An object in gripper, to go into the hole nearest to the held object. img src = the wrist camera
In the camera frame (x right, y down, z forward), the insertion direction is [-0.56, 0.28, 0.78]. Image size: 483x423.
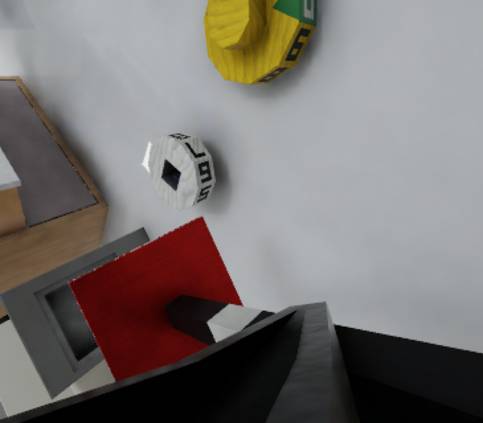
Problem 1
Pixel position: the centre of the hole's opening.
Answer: x=96, y=306
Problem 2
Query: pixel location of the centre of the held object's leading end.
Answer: x=171, y=308
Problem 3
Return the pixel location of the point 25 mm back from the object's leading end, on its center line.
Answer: x=193, y=316
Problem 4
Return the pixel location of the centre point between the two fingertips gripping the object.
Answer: x=311, y=327
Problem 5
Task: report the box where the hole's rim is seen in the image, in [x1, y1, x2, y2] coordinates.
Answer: [43, 259, 140, 361]
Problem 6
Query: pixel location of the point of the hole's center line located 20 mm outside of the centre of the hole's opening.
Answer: x=100, y=306
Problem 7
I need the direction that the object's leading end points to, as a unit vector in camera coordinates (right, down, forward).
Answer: [-0.50, 0.19, 0.84]
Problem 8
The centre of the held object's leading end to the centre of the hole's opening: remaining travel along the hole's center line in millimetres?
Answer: Hard to tell when looking along the axis: about 168 to 203 mm. A look from the side would settle it.
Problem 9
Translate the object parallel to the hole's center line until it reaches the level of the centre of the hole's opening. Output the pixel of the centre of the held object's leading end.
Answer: x=90, y=305
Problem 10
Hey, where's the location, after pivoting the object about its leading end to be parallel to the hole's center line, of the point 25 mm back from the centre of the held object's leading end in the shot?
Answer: x=196, y=309
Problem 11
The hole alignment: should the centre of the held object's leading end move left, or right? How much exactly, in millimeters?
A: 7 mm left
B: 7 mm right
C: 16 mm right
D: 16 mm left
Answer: B
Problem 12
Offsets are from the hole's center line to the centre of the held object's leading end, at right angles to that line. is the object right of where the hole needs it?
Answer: no
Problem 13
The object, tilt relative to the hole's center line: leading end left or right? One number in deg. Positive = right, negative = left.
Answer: 4
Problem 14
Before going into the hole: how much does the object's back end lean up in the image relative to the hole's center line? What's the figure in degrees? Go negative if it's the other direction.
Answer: -6
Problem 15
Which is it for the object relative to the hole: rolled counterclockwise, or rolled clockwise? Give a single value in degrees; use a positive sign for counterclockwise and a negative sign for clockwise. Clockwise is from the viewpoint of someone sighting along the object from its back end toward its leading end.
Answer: -1
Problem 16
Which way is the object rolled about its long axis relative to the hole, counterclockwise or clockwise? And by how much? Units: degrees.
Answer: 1 degree clockwise
